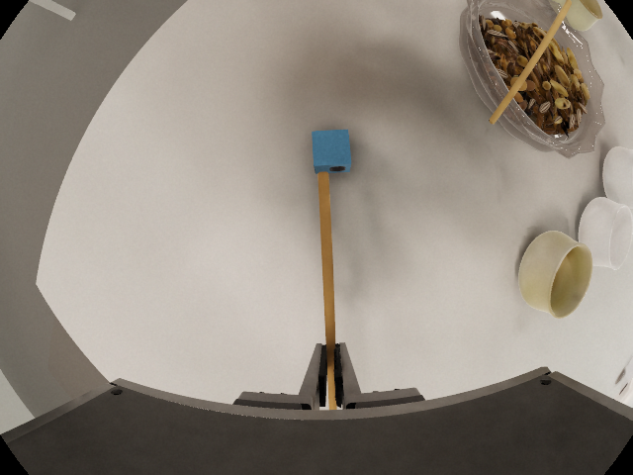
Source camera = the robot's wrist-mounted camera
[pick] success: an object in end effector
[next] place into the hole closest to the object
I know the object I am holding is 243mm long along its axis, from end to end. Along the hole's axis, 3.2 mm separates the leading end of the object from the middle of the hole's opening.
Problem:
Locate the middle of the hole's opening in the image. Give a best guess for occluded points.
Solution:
[337, 168]

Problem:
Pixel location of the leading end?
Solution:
[323, 172]

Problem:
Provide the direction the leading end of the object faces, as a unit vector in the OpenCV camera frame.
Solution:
[-0.05, -1.00, 0.00]

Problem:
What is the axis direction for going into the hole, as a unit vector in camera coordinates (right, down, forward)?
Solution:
[-0.05, -1.00, 0.06]

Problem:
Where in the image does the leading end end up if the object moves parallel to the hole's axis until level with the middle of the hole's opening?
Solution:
[322, 168]

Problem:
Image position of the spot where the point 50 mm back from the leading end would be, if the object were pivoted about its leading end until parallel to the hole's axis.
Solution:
[327, 251]

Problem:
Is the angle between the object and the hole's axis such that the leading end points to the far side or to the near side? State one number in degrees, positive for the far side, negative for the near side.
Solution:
-3

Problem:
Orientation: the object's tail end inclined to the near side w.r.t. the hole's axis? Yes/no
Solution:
no

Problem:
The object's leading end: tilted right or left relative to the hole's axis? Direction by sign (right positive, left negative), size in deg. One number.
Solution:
0

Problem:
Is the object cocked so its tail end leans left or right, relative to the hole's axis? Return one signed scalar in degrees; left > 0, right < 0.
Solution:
0

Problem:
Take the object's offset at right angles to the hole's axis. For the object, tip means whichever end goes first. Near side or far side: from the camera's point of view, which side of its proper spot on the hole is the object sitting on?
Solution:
Near side

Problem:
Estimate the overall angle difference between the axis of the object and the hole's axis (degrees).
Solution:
3°

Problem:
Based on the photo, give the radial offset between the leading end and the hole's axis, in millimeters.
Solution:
10 mm
